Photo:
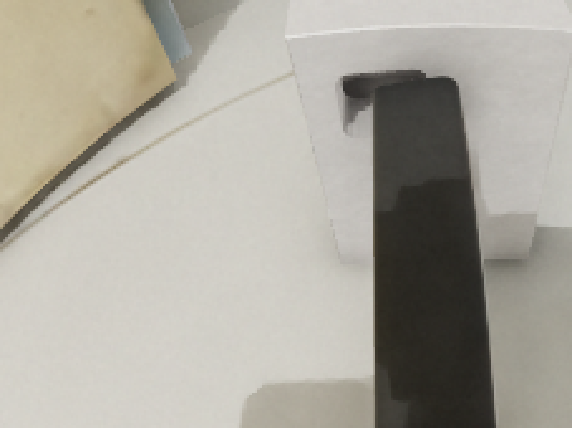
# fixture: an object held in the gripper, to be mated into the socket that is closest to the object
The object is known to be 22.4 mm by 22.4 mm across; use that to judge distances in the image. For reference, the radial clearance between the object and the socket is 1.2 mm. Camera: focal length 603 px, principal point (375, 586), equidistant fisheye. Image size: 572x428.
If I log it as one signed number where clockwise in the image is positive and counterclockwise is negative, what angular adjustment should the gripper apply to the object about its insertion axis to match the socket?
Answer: 9°

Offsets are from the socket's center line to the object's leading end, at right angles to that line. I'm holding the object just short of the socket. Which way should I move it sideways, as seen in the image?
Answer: Left.

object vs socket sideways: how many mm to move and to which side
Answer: 9 mm, left
